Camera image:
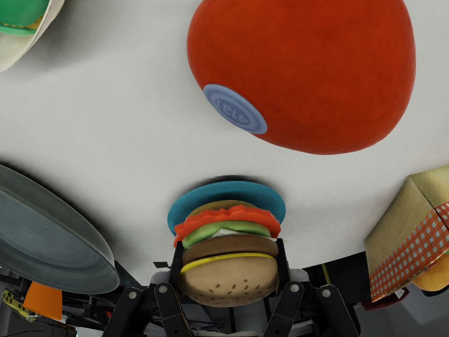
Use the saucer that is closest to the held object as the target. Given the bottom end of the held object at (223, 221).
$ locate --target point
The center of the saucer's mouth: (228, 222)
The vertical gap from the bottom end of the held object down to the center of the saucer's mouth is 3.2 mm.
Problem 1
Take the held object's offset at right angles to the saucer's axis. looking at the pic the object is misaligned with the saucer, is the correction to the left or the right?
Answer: to the right

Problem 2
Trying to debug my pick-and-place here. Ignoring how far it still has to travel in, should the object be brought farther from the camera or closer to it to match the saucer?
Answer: Farther

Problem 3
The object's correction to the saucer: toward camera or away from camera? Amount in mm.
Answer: Away from camera, 7.9 mm.
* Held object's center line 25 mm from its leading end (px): (227, 249)
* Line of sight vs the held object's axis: 58°
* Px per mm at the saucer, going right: 1.2
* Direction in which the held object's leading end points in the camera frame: [-0.10, -0.69, 0.72]
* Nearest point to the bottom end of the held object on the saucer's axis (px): (229, 226)
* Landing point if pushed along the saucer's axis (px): (223, 218)
